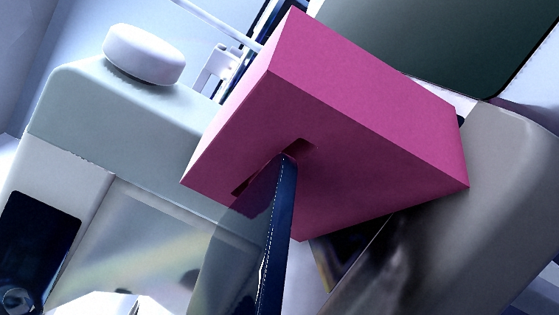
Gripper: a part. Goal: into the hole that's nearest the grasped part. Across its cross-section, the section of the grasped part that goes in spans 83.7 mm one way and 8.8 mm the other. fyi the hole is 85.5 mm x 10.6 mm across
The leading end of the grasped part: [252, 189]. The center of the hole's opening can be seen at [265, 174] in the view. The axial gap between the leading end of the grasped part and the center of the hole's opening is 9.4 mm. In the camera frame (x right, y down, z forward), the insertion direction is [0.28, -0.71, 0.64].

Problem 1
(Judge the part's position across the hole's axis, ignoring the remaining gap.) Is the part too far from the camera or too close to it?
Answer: Too far from the camera, by 3.2 mm.
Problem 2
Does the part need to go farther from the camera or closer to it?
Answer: Closer to the camera, by 3.2 mm.
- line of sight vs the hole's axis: 62 deg
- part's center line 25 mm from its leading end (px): [242, 232]
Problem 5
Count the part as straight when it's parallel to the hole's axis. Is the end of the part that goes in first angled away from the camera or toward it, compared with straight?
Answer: away
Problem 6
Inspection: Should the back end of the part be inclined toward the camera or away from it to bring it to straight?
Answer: The back end should be inclined 12° away from the camera.
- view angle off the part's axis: 53 deg
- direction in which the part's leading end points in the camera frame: [0.20, -0.58, 0.79]
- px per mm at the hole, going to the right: 1.8
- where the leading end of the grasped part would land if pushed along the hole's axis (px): [257, 174]
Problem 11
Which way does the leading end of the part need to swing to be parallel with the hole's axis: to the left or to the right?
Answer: right
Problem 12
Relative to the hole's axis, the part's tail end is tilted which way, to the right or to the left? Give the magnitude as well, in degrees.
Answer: 3 deg right
